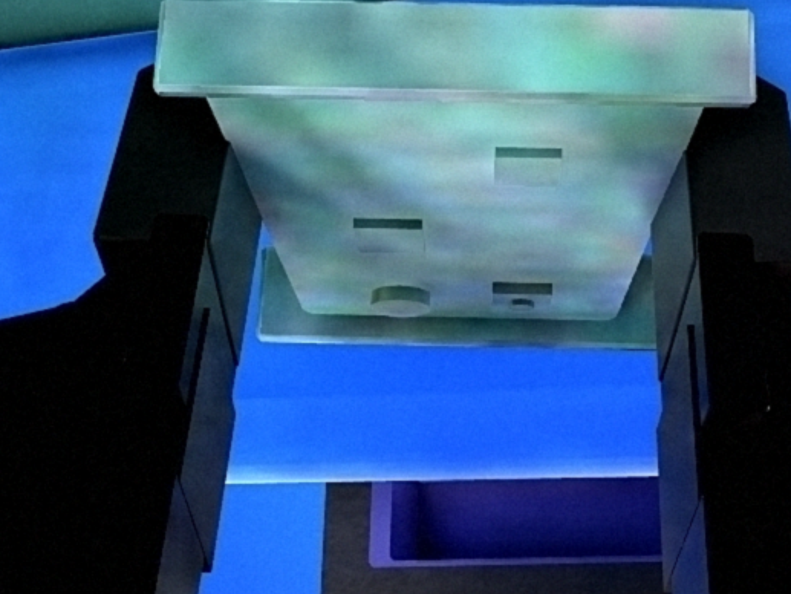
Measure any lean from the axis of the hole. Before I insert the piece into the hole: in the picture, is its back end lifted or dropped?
Dropped

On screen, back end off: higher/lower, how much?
Lower, 3.6°

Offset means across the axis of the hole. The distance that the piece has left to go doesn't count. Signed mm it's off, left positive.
1.8 mm

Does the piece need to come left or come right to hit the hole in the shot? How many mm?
Right, 1.8 mm

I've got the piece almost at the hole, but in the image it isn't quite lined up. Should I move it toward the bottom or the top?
bottom

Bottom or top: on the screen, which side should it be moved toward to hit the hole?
bottom

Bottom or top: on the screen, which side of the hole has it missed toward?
top

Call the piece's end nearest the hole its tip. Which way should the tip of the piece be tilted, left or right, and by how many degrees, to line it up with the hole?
Right, 15.8 degrees

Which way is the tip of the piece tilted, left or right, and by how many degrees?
Left, 15.8 degrees
